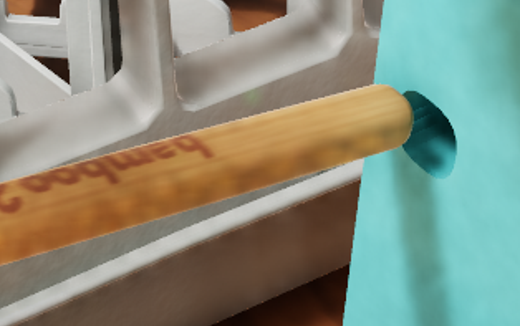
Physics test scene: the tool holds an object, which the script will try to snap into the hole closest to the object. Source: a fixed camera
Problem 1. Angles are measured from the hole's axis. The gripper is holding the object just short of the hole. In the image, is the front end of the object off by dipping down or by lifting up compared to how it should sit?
down
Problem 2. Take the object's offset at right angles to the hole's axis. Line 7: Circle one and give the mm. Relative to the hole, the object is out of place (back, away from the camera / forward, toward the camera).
Back, away from the camera, 2.1 mm
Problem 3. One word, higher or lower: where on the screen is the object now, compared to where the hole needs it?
higher
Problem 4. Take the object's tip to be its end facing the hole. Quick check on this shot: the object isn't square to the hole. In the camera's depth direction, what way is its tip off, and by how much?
Away from the camera, 7°
